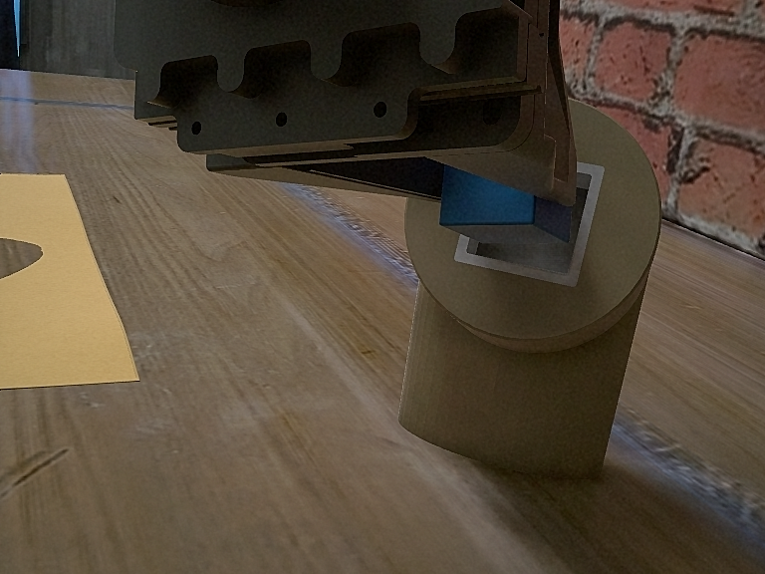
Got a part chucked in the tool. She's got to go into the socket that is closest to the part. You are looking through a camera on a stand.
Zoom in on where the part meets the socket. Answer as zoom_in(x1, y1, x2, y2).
zoom_in(410, 80, 680, 350)
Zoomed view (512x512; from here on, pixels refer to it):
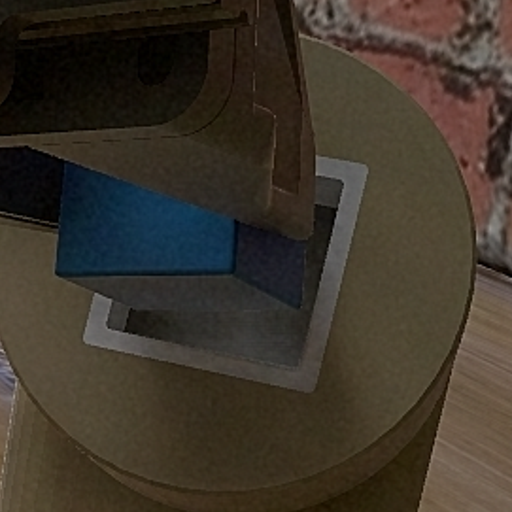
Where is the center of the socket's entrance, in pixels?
(223, 255)
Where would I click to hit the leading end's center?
(223, 222)
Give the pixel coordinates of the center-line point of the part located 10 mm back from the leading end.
(195, 206)
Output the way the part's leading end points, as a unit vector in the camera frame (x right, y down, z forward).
[0.53, 0.14, 0.84]
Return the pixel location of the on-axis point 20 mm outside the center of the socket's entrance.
(212, 217)
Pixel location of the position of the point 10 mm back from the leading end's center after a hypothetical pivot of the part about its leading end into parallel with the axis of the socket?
(217, 203)
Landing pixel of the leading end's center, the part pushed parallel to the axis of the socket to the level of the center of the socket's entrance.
(226, 231)
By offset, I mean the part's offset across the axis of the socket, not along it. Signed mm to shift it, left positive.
1 mm
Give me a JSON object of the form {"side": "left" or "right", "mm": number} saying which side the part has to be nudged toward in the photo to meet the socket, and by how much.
{"side": "left", "mm": 1}
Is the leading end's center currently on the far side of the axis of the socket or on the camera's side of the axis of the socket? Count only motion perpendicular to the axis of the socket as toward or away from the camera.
far side
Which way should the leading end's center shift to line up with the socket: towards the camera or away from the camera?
towards
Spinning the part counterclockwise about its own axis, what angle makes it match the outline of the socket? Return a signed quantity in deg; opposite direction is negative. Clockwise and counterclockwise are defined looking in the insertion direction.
-9
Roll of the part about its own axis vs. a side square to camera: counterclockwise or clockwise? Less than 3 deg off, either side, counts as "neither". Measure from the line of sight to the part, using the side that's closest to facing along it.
counterclockwise
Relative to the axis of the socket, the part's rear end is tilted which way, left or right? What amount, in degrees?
left, 18 deg
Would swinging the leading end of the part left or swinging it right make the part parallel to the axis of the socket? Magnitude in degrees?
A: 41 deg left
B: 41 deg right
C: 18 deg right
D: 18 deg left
D
